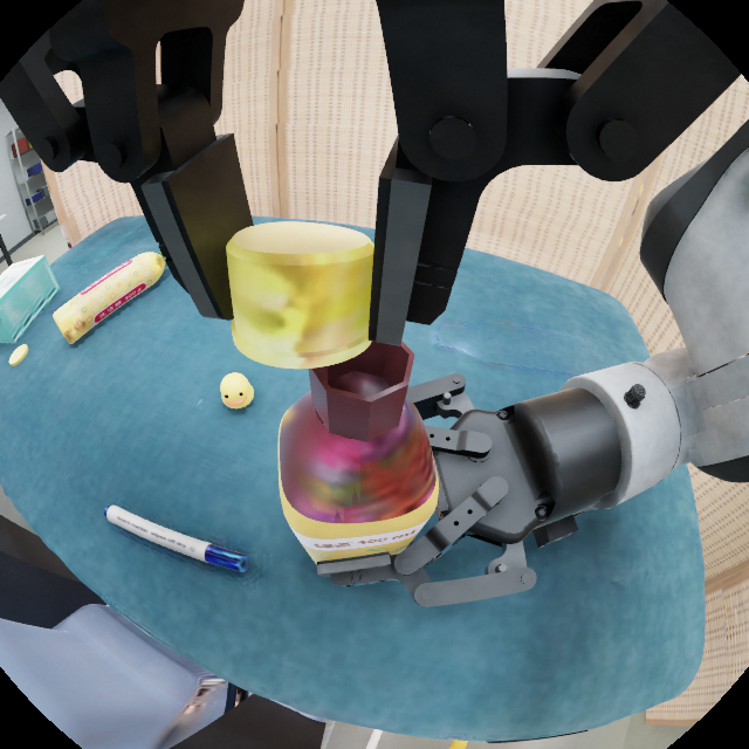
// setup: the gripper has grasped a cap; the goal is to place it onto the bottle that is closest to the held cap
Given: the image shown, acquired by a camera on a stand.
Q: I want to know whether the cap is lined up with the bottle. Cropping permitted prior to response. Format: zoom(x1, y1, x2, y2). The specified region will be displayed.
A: zoom(140, 90, 530, 480)
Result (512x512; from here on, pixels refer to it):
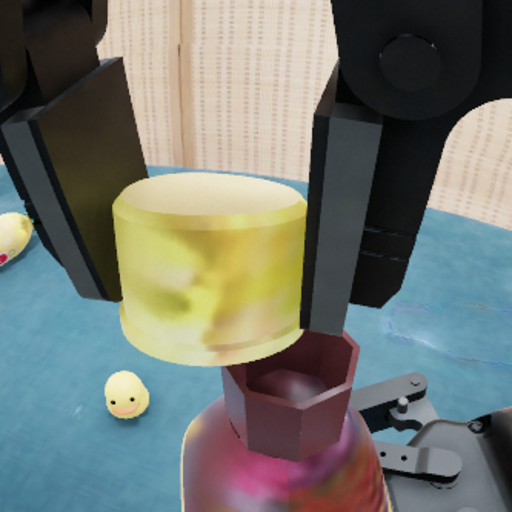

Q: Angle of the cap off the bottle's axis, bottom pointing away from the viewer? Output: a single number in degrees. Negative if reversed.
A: -12

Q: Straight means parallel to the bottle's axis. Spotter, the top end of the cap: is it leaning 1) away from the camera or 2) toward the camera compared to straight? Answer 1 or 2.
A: 1

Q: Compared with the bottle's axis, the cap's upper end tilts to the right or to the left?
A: right

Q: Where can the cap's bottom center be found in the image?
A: [213, 315]

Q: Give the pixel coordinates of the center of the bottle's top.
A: [291, 351]

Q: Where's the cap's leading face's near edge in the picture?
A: [207, 370]

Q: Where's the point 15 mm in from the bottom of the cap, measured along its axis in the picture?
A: [212, 235]

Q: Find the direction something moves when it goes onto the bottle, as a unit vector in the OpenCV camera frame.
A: [-0.07, 0.66, 0.75]

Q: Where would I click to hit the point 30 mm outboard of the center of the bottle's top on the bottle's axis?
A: [300, 212]

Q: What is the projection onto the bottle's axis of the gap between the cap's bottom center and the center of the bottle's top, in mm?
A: 9.2 mm

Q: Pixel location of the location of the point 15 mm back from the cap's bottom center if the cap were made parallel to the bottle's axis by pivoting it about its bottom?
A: [206, 244]

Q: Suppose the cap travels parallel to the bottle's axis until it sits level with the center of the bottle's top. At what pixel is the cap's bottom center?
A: [217, 351]
